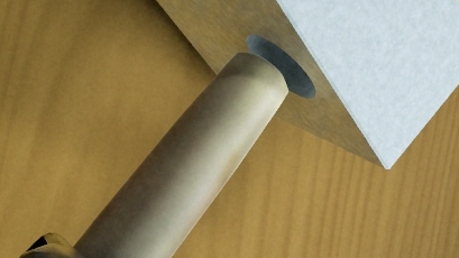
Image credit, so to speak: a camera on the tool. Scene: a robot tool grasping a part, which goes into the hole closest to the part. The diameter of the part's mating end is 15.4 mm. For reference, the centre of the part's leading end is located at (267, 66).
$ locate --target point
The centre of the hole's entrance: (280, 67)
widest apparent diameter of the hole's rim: 90 px
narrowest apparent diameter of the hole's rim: 28 px
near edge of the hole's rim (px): (290, 56)
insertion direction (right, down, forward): [0.67, -0.72, 0.20]
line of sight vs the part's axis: 72 deg
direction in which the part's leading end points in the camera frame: [0.61, -0.76, 0.21]
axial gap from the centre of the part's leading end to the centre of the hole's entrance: 1.9 mm
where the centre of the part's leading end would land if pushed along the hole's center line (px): (272, 60)
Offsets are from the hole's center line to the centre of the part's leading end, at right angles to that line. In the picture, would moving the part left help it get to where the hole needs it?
No
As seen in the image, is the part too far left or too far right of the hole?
Too far left
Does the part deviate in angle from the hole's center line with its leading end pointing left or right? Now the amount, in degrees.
left, 4 deg
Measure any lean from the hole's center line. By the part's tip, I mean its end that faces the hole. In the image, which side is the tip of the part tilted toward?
Left
